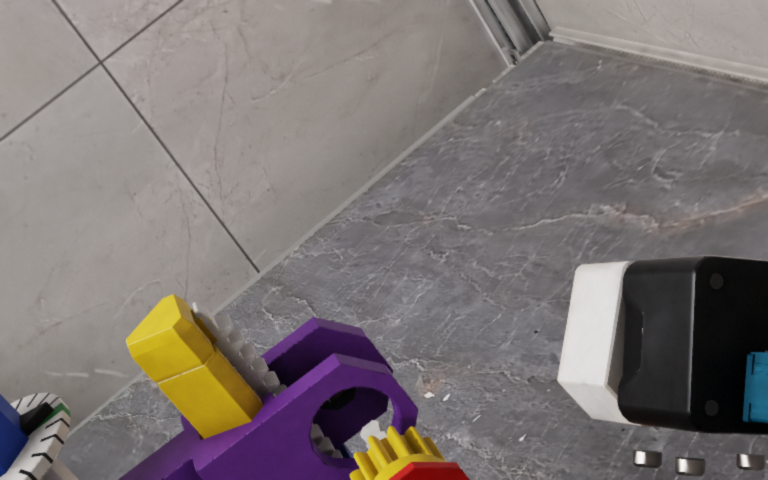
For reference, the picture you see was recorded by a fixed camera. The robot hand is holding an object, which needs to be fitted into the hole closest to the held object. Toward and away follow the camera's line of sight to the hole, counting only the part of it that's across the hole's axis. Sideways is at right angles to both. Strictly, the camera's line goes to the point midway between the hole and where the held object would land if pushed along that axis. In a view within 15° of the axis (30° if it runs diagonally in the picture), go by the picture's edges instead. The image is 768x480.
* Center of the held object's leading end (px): (371, 428)
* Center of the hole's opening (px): (333, 388)
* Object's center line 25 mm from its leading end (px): (396, 469)
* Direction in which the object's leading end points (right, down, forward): [-0.30, -0.36, 0.88]
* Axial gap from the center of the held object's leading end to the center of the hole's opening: 32.6 mm
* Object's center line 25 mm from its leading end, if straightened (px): (394, 469)
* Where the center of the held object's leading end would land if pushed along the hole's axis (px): (344, 380)

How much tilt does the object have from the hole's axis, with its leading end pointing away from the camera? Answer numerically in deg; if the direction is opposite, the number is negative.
-1

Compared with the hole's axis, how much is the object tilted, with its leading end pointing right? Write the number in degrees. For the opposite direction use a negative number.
-1

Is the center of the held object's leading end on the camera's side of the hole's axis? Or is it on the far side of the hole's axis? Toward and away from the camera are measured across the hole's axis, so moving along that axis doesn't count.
Camera's side

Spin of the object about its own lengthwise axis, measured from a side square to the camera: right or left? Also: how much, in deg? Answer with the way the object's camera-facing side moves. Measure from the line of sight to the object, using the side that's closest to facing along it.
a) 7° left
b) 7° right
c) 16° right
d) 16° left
a

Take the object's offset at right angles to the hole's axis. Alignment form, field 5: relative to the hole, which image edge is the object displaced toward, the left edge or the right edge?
Right edge

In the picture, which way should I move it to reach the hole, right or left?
left
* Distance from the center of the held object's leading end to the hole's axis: 4.4 mm
